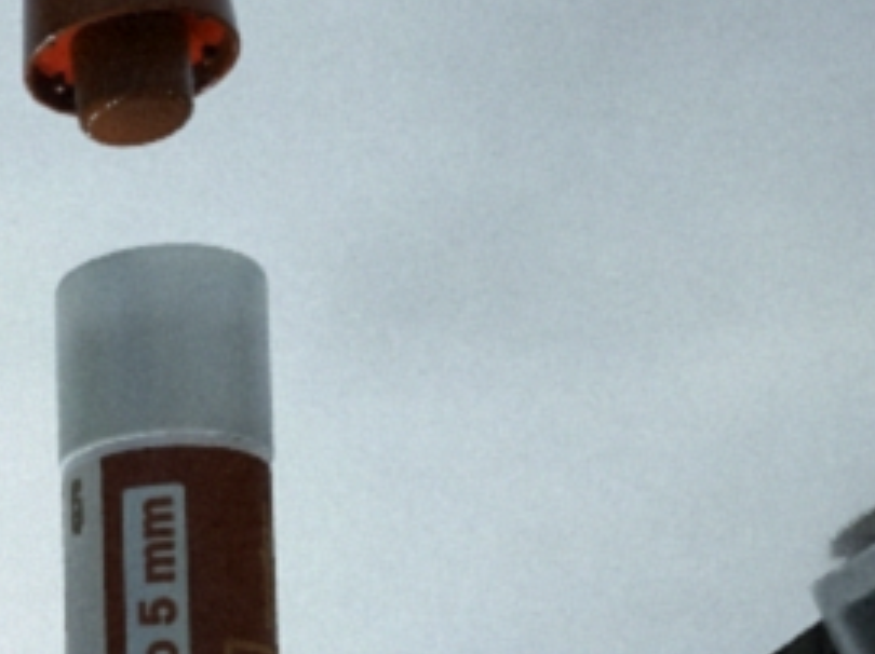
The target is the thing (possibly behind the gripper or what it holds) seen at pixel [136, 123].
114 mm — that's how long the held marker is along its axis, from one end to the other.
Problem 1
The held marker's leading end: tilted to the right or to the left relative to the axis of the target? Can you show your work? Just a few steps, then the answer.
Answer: Leading end at (159, 286)
20 mm back along its center line: (166, 515)
If it were straight, that would be at (182, 514)
The difference has a component of 15.9 px to the left
At about 12.22 px/mm, that's 15.9 / 12.22 = 1.3 mm
Its tail end leans asin(1.3 / 20) = 4° that way, so its leading end points to the right
=> right

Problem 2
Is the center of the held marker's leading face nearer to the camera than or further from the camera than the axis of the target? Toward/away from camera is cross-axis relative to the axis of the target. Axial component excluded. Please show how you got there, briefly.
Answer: Leading end at (159, 286), target at (136, 123)
Gap along the axis ≈ 16.7 mm
Pushed straight on, it lands at (141, 102)
Its miss has a component of 20.0 px nearer to the camera
Scale that way ≈ 5.52 px/mm
Offset = 20.0 / 5.52 = 3.6 mm
=> nearer

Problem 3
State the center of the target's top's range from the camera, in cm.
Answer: 20.1 cm
